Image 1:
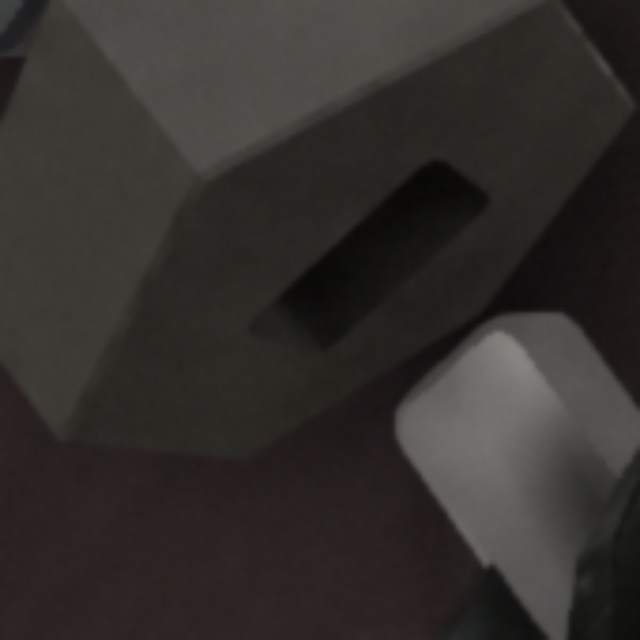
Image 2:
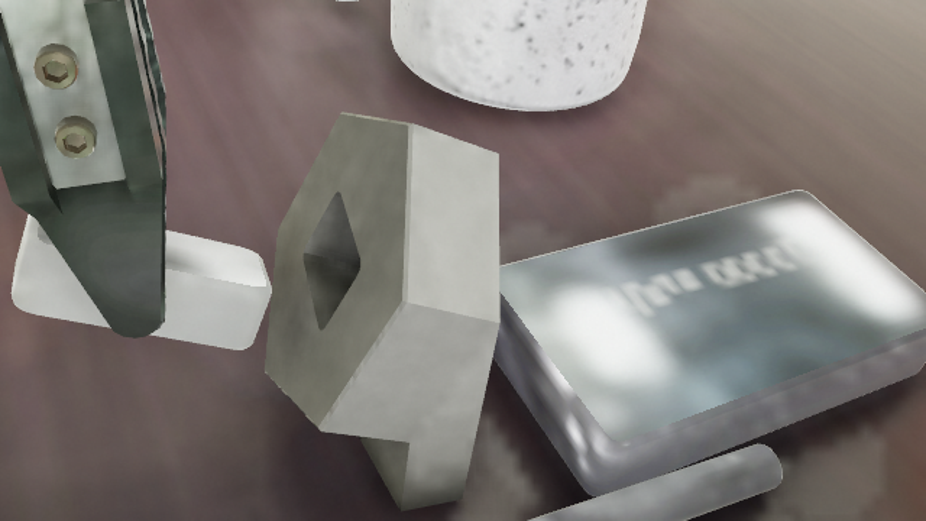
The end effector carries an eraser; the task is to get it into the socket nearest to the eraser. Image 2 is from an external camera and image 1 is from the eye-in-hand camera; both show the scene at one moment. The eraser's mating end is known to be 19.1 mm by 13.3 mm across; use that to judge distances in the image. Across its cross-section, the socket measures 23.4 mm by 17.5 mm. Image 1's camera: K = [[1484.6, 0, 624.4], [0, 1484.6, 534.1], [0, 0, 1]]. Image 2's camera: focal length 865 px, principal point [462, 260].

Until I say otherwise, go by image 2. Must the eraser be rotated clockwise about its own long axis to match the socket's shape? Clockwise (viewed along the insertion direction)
yes
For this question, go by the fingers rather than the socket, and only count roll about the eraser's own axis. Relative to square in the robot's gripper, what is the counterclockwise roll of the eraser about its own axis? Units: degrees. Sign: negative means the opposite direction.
+6
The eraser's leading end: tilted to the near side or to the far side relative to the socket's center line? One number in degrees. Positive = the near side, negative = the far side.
+4
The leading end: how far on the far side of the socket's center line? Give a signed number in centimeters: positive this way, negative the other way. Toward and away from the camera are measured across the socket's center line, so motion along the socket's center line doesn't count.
+0.95
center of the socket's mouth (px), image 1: [373, 262]
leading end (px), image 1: [469, 354]
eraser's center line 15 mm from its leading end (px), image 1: [554, 473]
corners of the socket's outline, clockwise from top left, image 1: [239, 331], [434, 153], [496, 200], [321, 356]
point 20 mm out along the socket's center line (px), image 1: [503, 428]
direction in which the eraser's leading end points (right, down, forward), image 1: [-0.58, -0.81, 0.08]
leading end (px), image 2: [258, 300]
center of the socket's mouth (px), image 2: [329, 259]
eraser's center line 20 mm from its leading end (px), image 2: [152, 279]
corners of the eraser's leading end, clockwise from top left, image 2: [263, 251], [276, 292], [253, 353], [242, 308]
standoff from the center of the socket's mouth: 0.82 cm
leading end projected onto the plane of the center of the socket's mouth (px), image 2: [298, 308]
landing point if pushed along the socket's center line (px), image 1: [421, 293]
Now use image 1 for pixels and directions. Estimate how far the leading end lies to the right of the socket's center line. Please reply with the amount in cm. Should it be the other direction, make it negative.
+0.17
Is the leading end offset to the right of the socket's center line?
yes
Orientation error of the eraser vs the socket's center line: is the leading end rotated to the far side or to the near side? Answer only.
near side
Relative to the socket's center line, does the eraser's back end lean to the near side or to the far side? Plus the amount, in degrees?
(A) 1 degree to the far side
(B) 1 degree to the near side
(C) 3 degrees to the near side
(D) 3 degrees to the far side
D
